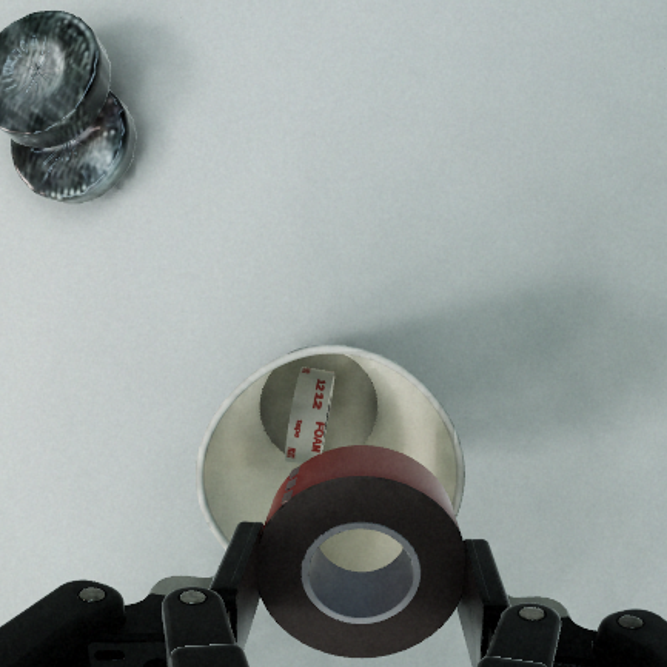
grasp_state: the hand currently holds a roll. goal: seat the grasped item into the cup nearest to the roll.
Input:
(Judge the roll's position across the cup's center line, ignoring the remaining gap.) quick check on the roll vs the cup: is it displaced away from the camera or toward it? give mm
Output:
away from the camera, 6.9 mm
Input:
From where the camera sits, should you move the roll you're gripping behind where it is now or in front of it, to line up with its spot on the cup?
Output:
In front
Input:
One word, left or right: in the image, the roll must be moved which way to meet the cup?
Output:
left
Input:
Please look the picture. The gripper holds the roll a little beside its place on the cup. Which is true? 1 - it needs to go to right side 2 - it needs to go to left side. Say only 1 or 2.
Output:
2
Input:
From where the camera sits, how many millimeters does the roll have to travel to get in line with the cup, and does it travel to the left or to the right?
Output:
5.0 mm, to the left
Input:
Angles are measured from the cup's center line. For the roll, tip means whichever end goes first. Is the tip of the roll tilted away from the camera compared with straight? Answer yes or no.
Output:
no
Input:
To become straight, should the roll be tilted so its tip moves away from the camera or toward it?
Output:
It should be tilted so its tip moves away from the camera.
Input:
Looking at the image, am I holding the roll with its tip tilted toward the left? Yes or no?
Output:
No
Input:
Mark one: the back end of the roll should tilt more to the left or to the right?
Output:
right
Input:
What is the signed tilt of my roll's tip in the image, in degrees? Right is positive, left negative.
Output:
6.5°
